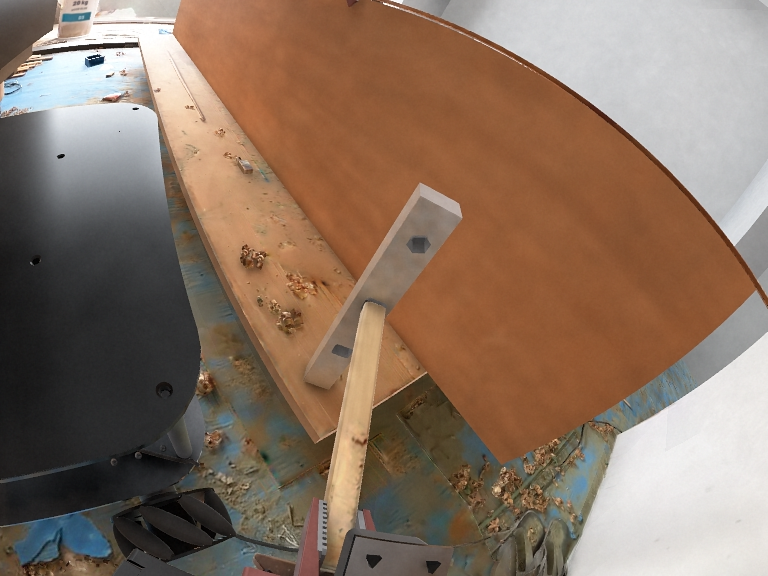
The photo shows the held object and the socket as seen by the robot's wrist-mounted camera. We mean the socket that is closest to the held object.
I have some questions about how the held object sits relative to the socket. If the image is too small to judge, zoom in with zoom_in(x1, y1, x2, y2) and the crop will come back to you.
zoom_in(340, 270, 440, 370)
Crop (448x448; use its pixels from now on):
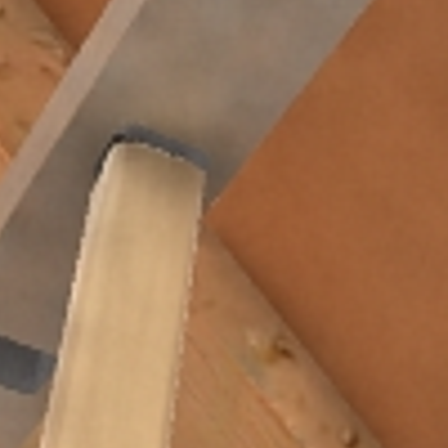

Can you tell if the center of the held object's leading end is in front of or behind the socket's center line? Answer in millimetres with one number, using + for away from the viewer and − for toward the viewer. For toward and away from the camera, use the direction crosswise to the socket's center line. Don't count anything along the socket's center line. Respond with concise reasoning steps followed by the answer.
Leading end at (148, 179), socket at (151, 167)
Gap along the axis ≈ 3.7 mm
Pushed straight in, it lands at (150, 166)
Its miss has a component of 0.8 px toward the viewer
Scale that way ≈ 3.45 px/mm
Offset = 0.8 / 3.45 = 0.2 mm
=> -0.2

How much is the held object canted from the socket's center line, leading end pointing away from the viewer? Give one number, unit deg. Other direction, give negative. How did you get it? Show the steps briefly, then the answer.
If it were straight, the held object would be seen about 47° from end-on
It's seen about 36° from end-on
Its back end leans 47 - 36 = 11° toward the viewer, so its leading end points away from the viewer
=> 11

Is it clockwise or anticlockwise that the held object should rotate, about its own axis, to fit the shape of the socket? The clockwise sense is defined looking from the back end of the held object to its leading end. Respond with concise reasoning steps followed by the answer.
Across its leading end, its midline runs from (106, 164) to (190, 194)
Matched to the socket, that would run from (108, 160) to (188, 197)
So it's rolled about 6° anticlockwise
=> Clockwise

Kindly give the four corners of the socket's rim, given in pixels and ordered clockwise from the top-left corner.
(125, 119), (217, 157), (175, 212), (86, 176)

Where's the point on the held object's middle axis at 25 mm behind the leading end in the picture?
(135, 257)

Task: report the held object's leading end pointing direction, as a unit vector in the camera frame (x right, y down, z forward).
[0.07, -0.53, 0.85]

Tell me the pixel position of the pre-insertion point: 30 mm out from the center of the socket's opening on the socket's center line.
(135, 281)

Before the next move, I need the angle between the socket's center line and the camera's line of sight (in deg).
46

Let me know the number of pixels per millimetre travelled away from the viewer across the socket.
3.4

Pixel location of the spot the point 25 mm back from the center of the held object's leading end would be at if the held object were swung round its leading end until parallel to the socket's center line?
(135, 275)

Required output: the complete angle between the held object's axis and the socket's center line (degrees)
10
